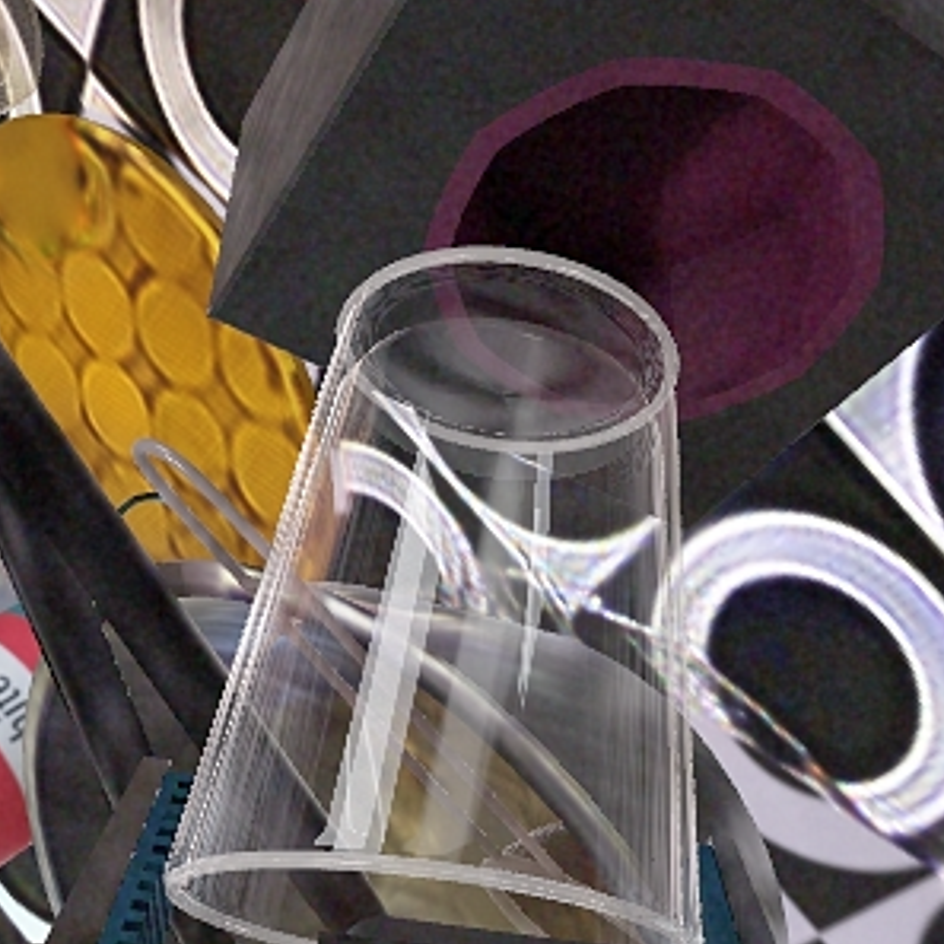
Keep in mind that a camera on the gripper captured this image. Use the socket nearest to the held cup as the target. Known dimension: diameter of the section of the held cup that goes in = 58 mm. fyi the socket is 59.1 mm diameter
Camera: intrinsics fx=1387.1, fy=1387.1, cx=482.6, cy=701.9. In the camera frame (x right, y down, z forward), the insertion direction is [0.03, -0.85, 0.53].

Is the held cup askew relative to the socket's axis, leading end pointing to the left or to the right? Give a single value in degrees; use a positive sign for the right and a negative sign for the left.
6.1
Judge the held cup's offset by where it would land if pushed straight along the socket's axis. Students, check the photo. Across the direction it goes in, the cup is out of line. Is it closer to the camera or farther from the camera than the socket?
Farther
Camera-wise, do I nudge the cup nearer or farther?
nearer
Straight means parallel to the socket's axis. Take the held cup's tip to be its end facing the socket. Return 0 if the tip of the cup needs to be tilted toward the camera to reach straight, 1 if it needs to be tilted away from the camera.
1
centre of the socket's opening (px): (653, 265)
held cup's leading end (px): (507, 355)
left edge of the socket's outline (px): (450, 272)
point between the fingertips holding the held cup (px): (434, 853)
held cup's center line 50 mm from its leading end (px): (466, 659)
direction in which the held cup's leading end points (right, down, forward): [0.12, -0.93, 0.34]
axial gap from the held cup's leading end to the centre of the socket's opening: 6.5 mm
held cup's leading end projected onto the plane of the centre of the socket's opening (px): (507, 325)
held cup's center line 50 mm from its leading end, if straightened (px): (500, 625)
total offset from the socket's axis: 24.4 mm
